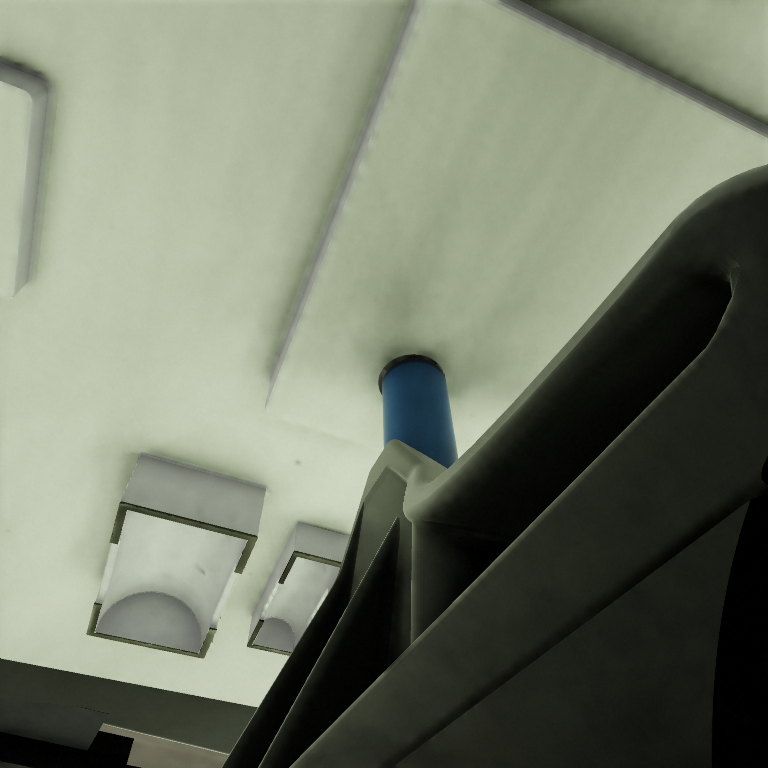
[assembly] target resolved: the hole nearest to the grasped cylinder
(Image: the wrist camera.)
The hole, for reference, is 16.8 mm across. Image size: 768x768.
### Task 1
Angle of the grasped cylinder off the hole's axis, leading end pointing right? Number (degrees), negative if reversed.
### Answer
0
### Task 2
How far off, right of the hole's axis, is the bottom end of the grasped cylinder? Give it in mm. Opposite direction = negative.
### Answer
1
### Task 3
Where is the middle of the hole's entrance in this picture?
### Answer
(411,382)
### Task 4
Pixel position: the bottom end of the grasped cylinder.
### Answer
(414,383)
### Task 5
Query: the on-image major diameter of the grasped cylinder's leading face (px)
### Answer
64 px
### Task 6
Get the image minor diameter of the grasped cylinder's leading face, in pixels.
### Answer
52 px
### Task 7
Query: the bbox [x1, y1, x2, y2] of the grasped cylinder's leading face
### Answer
[382, 357, 445, 409]
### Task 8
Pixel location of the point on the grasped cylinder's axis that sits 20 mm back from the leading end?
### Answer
(418,434)
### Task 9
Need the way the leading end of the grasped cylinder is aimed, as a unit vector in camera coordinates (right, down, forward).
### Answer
[-0.01, -0.58, 0.81]
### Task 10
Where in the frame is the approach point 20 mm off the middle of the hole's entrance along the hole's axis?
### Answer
(416,434)
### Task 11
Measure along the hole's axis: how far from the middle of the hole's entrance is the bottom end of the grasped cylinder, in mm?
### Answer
0 mm
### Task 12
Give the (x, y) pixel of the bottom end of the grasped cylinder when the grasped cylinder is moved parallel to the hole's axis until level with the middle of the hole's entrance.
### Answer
(413,382)
